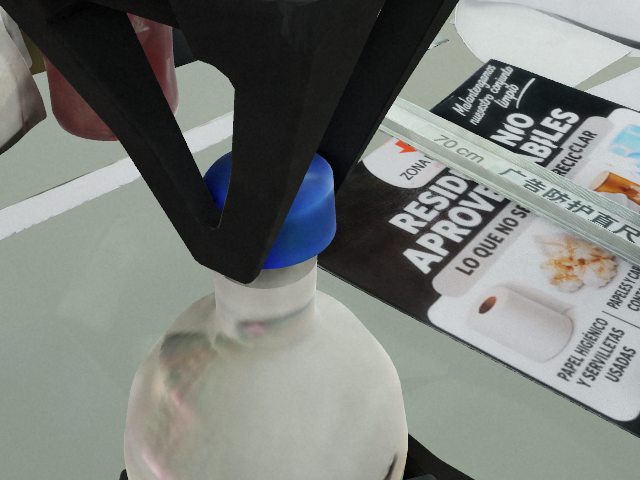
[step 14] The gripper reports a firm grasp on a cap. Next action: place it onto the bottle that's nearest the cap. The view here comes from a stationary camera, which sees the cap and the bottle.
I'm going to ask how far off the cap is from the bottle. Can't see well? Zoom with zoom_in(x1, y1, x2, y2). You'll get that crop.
zoom_in(120, 100, 360, 340)
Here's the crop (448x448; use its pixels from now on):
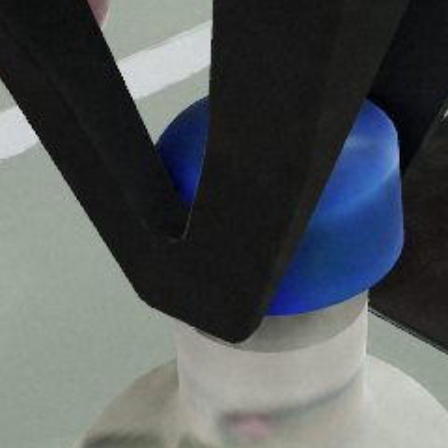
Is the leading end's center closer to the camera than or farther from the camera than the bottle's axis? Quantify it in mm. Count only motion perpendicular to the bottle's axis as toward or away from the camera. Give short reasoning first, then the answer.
Leading end at (285, 241), bottle at (270, 286)
Gap along the axis ≈ 7.9 mm
Pushed straight on, it lands at (286, 292)
Its miss has a component of 5.7 px closer to the camera
Scale that way ≈ 5.19 px/mm
Offset = 5.7 / 5.19 = 1.1 mm
So: Closer, 1.1 mm
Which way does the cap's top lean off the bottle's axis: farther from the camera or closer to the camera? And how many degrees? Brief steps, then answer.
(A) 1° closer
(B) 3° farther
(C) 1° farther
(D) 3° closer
If it were straight, the cap would be seen about 52° from end-on
It's seen about 55° from end-on
Its top leans 55 - 52 = 3° farther from the camera, so its leading end points closer to the camera
So: B
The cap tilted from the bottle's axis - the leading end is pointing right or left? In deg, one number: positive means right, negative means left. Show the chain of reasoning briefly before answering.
Leading end at (285, 241)
10 mm back along its center line: (277, 171)
If it were straight, that would be at (285, 173)
The difference has a component of 8.1 px left
At about 8.69 px/mm, that's 8.1 / 8.69 = 0.9 mm
Its top leans asin(0.9 / 10) = 5° that way, so its leading end points right
So: 5
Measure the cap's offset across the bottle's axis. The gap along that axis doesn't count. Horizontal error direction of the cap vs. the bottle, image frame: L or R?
R
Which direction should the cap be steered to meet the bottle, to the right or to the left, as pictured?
It should be steered to the left.
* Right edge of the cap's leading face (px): (403, 231)
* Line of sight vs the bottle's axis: 50°
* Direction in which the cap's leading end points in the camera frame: [0.06, 0.80, 0.59]
